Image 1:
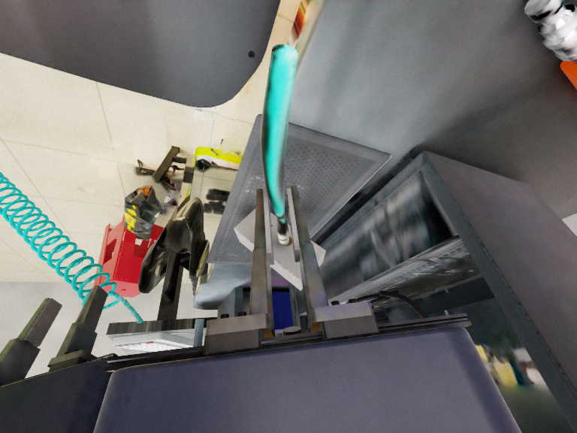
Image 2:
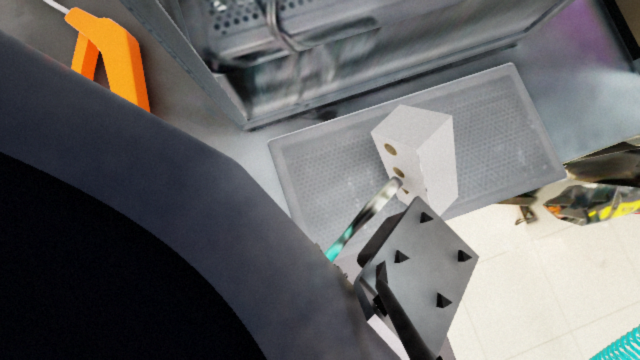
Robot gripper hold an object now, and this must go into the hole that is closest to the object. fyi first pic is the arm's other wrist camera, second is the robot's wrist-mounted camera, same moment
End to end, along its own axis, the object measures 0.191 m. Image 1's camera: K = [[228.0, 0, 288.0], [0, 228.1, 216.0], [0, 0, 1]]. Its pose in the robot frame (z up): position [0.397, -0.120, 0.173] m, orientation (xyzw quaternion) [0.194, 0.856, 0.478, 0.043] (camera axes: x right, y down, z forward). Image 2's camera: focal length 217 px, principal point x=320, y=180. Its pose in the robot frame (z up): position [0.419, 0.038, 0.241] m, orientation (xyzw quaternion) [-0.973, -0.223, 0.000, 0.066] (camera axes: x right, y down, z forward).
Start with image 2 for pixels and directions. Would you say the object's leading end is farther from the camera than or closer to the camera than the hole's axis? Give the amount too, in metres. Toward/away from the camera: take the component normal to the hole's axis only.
0.0033 m closer

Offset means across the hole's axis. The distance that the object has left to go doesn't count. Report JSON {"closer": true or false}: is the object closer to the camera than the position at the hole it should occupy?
{"closer": true}

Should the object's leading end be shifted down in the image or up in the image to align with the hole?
up

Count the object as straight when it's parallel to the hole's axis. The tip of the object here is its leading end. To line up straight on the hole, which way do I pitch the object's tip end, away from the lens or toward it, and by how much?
Toward the lens, 8°

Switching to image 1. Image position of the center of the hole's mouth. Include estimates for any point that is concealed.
x=287, y=240

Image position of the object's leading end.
x=283, y=241

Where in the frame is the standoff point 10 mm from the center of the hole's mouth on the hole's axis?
x=286, y=236

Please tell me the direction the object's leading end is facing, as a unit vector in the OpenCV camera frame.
[-0.01, 0.42, 0.91]

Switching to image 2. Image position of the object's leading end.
x=397, y=180

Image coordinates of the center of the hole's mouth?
x=398, y=172

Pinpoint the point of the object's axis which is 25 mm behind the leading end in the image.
x=378, y=200

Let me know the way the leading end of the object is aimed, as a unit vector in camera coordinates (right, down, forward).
[0.72, -0.64, 0.24]

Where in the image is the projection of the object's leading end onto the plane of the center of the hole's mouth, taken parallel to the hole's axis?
x=403, y=174

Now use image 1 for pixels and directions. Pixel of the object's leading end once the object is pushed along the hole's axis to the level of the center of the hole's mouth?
x=284, y=244
